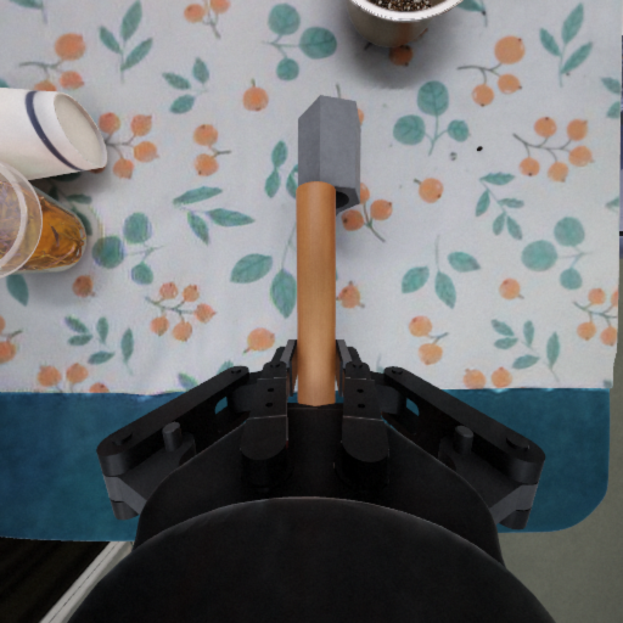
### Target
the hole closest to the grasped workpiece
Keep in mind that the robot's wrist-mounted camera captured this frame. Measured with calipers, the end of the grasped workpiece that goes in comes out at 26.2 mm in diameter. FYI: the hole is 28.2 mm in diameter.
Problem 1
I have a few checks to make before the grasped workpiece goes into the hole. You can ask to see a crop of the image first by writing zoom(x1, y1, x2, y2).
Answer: zoom(200, 140, 410, 350)
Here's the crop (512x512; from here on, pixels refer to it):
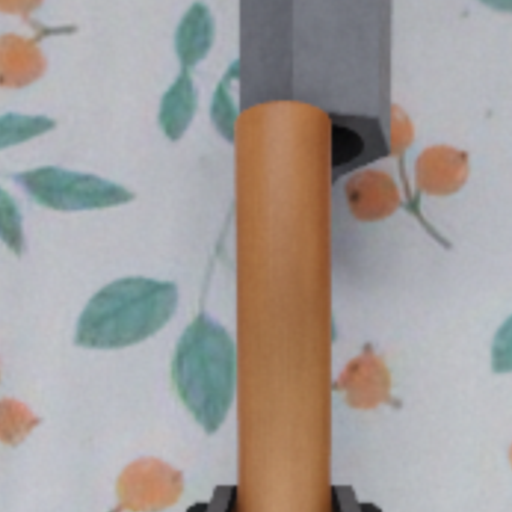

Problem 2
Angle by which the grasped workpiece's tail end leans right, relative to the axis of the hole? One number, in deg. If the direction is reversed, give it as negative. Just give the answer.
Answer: 0

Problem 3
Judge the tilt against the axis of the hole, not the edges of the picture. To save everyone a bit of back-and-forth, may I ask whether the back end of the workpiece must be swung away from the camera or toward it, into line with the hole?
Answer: Toward

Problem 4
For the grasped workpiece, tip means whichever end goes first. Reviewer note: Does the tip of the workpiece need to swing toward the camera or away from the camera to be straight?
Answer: The tip needs to swing 5° away from the camera.

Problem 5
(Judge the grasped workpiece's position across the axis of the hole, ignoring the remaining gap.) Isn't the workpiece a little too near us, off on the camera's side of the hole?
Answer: Yes

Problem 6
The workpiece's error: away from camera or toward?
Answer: Toward the camera.

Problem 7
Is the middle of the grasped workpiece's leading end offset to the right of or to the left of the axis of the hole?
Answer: Left

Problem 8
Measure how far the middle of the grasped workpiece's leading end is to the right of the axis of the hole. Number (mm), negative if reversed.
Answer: -9.5
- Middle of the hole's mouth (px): (316, 148)
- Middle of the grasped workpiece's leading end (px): (282, 122)
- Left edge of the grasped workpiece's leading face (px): (233, 123)
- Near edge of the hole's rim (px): (318, 123)
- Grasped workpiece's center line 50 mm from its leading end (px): (283, 316)
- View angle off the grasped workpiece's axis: 68°
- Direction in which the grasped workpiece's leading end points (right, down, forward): [-0.01, -0.99, -0.11]
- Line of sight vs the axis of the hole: 65°
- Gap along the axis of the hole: 1.7 mm
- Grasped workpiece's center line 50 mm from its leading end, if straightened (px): (281, 314)
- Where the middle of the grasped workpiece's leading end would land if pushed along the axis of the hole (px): (282, 115)
